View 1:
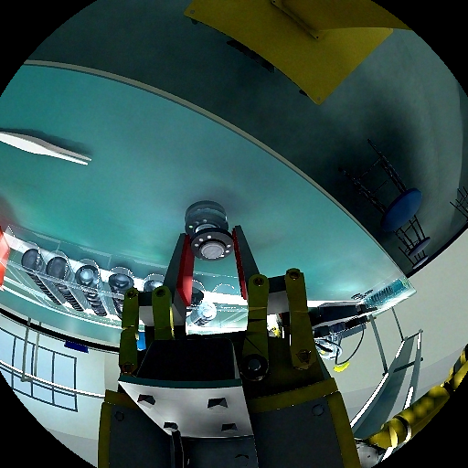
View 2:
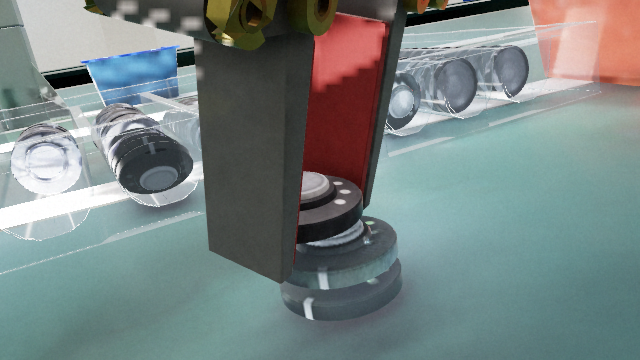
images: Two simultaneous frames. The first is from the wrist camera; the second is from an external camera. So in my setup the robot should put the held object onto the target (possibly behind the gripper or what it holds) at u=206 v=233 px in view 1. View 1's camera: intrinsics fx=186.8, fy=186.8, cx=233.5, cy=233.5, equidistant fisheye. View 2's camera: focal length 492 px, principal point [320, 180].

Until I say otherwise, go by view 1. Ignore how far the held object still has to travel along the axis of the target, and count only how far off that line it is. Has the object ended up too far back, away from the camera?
Yes
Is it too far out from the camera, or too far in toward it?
Too far out from the camera, 7.7 mm.
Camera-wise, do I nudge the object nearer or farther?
nearer
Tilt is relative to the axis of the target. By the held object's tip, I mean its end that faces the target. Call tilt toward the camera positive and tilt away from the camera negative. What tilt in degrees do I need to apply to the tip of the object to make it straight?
+5.5°
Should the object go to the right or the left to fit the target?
It should go to the left.
